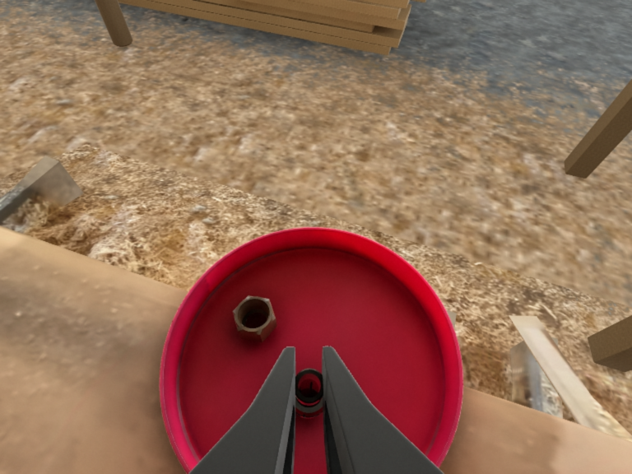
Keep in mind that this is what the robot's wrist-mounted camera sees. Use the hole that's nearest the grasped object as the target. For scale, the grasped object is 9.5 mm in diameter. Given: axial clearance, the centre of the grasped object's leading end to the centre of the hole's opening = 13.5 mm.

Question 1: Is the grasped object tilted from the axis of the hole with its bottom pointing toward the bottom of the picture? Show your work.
Bottom at [309, 389]
10 mm back along its center line: [309, 386]
If it were straight, that would be at [309, 382]
The difference has a component of 4.2 px toward the bottom of the picture
At about 3.46 px/mm, that's 4.2 / 3.46 = 1.2 mm
Its top leans asin(1.2 / 10) = 7° that way, so its bottom points toward the top of the picture
Final answer: no
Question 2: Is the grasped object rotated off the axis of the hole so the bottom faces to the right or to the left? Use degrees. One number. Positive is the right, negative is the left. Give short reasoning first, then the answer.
Bottom at [309, 389]
10 mm back along its center line: [309, 386]
If it were straight, that would be at [309, 382]
The difference has a component of 0.2 px to the left
At about 3.26 px/mm, that's 0.2 / 3.26 = 0.1 mm
Its top leans asin(0.1 / 10) = 1° that way, so its bottom points to the right
Final answer: 1
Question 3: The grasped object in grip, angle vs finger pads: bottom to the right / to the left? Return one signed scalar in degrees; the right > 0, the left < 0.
0
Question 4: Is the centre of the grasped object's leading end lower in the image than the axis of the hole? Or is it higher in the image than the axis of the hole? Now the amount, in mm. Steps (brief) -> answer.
Bottom at [309, 389], hole at [308, 392]
Gap along the axis ≈ 13.5 mm
Pushed straight in, it lands at [308, 397]
Its miss has a component of 5.0 px toward the bottom of the picture
Scale that way ≈ 2.96 px/mm
Offset = 5.0 / 2.96 = 1.7 mm
Final answer: lower, 1.7 mm
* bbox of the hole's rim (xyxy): [294, 377, 322, 407]
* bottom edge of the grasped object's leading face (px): [308, 405]
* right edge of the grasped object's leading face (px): [323, 389]
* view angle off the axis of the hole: 11°
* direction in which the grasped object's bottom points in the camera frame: [-0.02, 0.47, 0.88]
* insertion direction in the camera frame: [-0.03, 0.57, 0.82]
